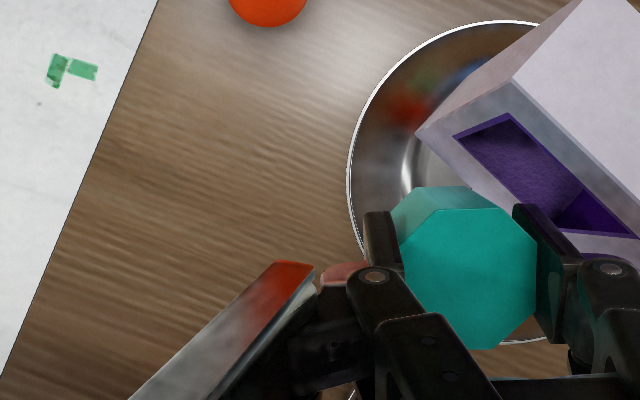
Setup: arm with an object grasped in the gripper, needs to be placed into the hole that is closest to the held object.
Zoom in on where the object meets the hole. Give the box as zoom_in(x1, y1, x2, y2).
zoom_in(330, 70, 640, 380)
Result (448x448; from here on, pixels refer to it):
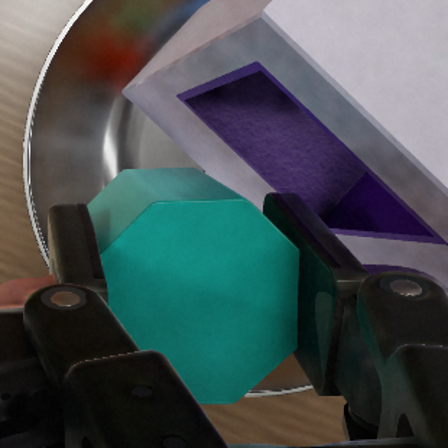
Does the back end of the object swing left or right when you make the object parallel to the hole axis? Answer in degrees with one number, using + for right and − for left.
4
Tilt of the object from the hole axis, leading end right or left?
Right
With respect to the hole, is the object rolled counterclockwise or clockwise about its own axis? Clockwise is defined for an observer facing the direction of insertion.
Clockwise
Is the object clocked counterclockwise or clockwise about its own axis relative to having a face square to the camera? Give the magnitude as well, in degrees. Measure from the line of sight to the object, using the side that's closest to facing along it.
Clockwise, 18°
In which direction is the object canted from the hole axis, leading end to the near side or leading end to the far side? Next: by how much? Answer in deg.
Near side, 10°
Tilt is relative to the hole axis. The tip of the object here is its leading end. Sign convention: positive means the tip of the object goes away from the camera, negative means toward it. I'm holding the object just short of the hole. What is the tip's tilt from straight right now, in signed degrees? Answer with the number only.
-10
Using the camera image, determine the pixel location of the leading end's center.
(246, 207)
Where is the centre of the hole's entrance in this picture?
(293, 159)
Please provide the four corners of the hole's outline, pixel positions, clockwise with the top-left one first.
(184, 100), (260, 70), (434, 237), (317, 227)
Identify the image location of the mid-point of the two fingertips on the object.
(173, 240)
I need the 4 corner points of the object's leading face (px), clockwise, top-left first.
(191, 162), (242, 192), (314, 264), (249, 218)
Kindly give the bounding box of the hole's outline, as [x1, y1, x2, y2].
[184, 70, 434, 237]
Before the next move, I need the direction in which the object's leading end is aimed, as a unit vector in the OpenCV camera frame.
[0.69, -0.71, -0.13]
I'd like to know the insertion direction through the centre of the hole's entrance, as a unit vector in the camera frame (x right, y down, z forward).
[0.68, -0.73, 0.04]
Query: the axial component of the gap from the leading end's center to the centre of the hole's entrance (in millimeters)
13.1 mm
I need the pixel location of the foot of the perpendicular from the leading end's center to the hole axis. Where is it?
(248, 208)
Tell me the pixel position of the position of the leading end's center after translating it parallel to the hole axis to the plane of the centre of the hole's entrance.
(290, 158)
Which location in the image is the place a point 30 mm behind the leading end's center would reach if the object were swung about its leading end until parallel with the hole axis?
(142, 320)
